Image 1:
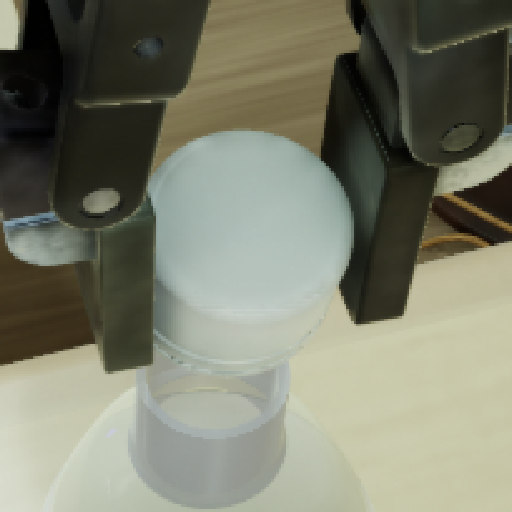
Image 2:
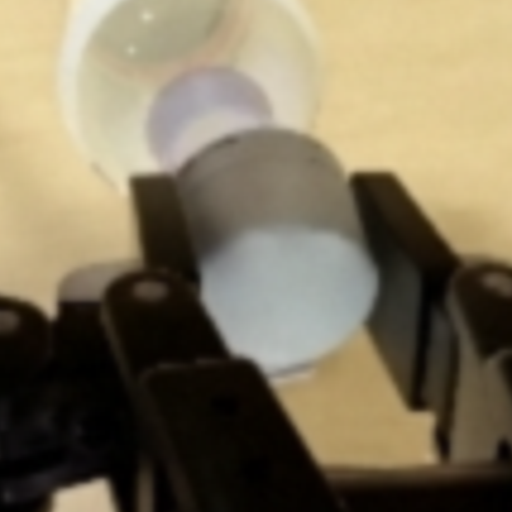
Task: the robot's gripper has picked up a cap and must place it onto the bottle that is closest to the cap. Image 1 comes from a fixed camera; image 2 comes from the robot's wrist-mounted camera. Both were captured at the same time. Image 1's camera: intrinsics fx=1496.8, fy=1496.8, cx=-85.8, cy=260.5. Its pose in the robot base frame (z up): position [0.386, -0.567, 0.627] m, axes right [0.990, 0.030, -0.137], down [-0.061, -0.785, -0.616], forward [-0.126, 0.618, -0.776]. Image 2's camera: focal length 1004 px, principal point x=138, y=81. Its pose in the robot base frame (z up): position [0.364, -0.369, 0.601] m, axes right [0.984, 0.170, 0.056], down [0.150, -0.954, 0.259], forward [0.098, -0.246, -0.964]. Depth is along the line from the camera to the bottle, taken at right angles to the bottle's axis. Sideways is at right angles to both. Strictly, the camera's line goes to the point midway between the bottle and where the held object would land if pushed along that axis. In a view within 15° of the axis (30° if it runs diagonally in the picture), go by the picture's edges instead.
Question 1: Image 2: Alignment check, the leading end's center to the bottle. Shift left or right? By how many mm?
2.2 mm left
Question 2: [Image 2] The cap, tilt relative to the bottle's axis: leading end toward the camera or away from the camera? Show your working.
If it were straight, the cap would be seen about 24° from end-on
It's seen about 39° from end-on
Its back end leans 39 - 24 = 15° away from the camera, so its leading end points toward the camera
Answer: Toward
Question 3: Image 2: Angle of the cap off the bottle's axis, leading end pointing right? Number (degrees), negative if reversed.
+6
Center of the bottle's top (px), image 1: x=212, y=372
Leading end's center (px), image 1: x=224, y=281
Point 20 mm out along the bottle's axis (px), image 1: x=215, y=299
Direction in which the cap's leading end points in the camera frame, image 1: [0.09, 0.39, 0.92]
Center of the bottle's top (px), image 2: x=226, y=165
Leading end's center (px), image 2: x=255, y=201
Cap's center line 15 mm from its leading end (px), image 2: x=270, y=260
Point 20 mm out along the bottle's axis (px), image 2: x=242, y=204
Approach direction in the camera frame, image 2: [-0.06, -0.26, 0.96]
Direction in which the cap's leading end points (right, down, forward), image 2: [-0.06, -0.51, 0.86]
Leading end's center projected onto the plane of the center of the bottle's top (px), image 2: x=235, y=158
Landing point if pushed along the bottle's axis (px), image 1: x=221, y=363
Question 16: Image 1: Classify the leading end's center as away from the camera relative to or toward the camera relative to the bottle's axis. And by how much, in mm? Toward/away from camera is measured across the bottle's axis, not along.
1.8 mm away
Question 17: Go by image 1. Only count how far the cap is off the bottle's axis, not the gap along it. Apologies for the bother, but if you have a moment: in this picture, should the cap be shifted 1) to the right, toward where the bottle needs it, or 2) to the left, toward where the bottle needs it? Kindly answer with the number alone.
2
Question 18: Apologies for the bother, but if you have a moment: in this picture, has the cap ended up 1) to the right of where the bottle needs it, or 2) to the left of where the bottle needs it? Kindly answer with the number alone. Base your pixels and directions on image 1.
1
